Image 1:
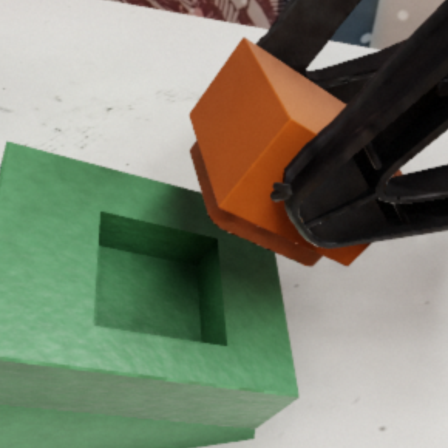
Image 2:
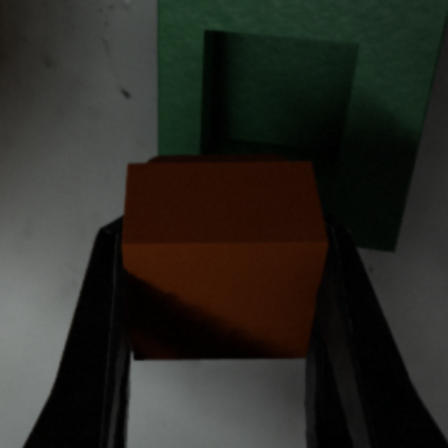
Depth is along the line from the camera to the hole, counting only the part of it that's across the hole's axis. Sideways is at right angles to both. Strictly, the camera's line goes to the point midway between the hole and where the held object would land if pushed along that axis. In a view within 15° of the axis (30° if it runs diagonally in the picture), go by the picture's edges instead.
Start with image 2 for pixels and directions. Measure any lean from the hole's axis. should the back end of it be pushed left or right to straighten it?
left
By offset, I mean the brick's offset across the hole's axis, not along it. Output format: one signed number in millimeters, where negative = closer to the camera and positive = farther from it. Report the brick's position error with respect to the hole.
5
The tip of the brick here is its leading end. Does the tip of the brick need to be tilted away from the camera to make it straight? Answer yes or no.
yes
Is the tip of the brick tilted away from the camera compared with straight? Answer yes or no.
no
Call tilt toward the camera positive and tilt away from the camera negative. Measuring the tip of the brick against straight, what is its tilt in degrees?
+9.2°
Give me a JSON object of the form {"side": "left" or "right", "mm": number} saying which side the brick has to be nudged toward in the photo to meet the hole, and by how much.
{"side": "right", "mm": 5}
